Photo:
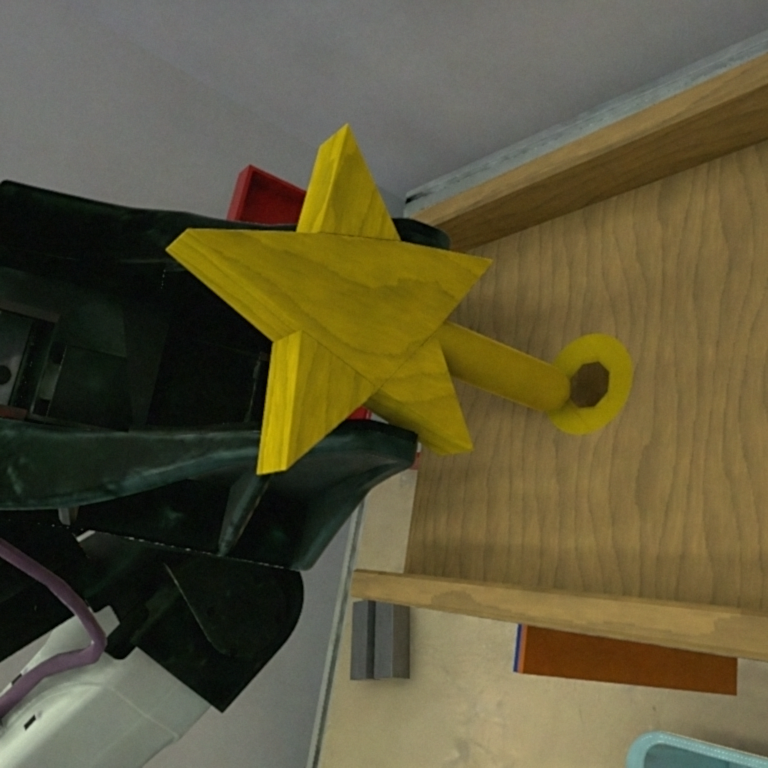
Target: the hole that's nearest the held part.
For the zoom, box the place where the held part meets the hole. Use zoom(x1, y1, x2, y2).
zoom(470, 280, 660, 470)
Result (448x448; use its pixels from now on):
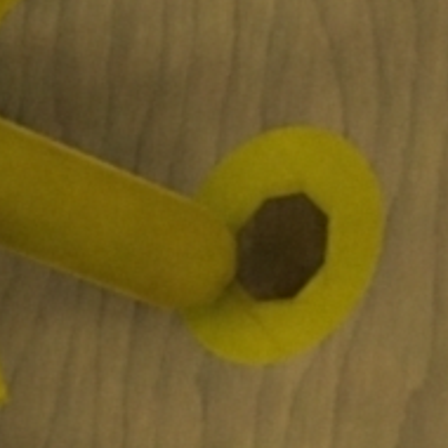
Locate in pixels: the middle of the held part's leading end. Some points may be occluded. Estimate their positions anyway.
(206, 266)
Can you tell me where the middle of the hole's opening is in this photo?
(272, 244)
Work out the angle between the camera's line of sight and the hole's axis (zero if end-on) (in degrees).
40.7°
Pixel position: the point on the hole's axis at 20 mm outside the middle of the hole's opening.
(138, 178)
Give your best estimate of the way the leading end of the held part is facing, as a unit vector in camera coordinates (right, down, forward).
[0.81, 0.28, 0.52]
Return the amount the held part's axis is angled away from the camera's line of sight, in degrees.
46.2°
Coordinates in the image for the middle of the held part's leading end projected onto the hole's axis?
(258, 237)
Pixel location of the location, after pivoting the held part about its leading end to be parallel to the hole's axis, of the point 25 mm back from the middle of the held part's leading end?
(32, 186)
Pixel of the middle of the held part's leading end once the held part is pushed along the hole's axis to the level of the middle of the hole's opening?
(220, 272)
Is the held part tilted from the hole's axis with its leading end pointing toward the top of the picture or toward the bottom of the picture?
Up
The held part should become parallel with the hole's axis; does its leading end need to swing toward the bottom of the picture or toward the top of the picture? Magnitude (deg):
Down, 2.1°
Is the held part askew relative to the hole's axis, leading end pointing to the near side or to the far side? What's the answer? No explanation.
Near side
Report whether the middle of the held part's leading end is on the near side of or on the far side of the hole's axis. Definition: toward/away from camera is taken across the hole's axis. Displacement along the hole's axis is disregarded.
Far side
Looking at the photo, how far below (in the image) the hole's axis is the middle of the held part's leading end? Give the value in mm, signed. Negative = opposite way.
4.7
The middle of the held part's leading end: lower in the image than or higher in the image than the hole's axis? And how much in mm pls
Lower, 4.7 mm
